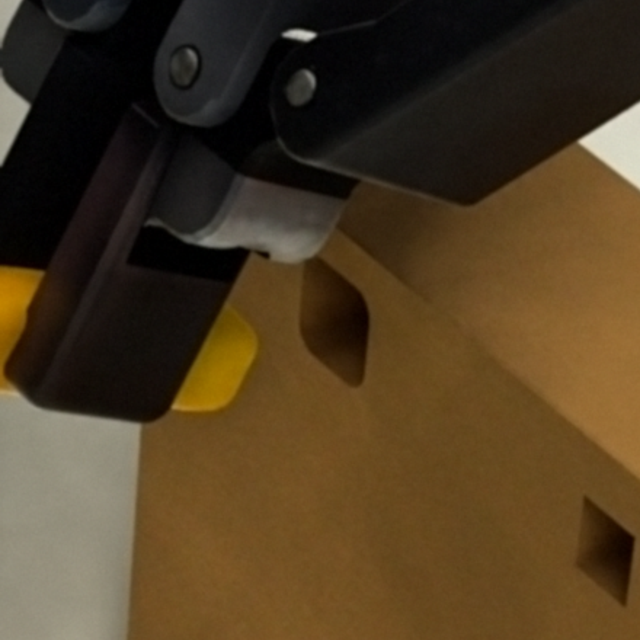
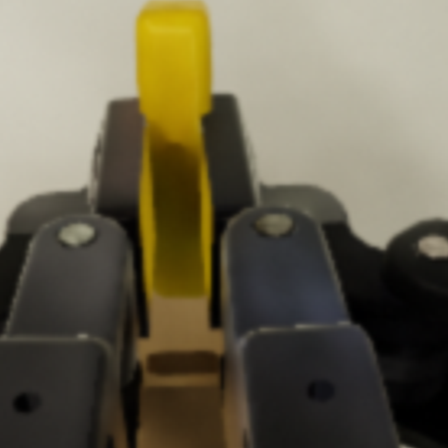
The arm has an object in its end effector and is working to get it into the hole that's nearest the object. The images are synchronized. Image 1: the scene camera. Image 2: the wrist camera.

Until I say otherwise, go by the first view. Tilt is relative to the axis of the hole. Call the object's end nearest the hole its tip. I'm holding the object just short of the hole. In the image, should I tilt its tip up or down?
Up
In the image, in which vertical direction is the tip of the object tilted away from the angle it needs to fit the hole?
Down
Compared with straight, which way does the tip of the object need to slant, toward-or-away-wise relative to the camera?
Toward the camera
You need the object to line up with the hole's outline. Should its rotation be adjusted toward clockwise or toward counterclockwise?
It should be adjusted toward counterclockwise.
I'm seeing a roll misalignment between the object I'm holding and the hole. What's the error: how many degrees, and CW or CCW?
6° CW
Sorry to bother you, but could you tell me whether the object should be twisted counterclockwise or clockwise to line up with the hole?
Counterclockwise
